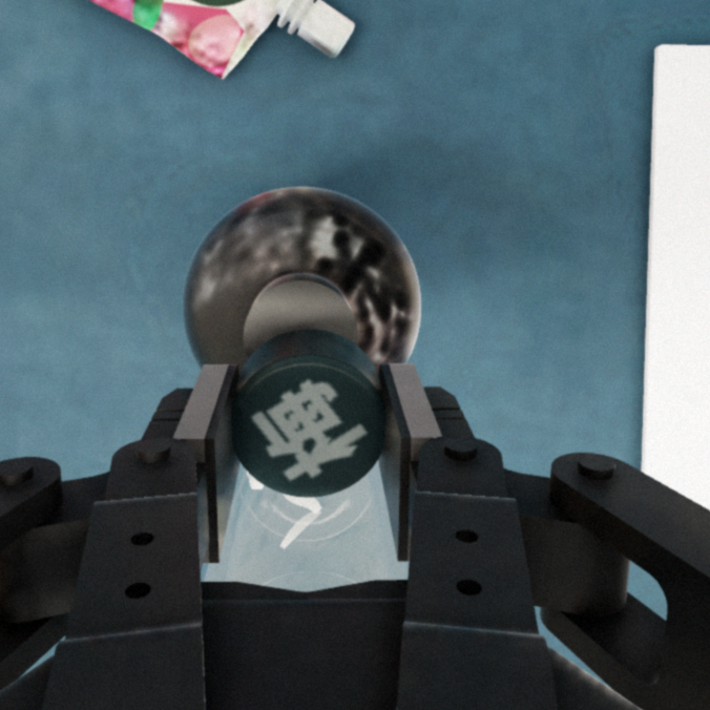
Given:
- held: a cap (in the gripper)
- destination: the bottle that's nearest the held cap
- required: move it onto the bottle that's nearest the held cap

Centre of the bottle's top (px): (300, 337)
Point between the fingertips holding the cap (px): (309, 421)
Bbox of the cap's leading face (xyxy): [236, 328, 381, 460]
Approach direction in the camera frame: [-0.03, -0.10, 0.99]
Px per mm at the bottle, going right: 4.8
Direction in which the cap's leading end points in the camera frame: [-0.01, -0.29, 0.96]
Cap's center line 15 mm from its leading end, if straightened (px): (309, 416)
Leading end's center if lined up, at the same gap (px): (300, 341)

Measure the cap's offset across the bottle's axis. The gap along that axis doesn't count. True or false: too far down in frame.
True

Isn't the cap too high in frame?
No

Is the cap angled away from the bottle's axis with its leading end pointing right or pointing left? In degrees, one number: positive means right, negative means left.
0.7

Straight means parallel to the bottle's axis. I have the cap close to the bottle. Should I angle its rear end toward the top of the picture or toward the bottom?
Top

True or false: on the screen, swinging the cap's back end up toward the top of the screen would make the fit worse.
False
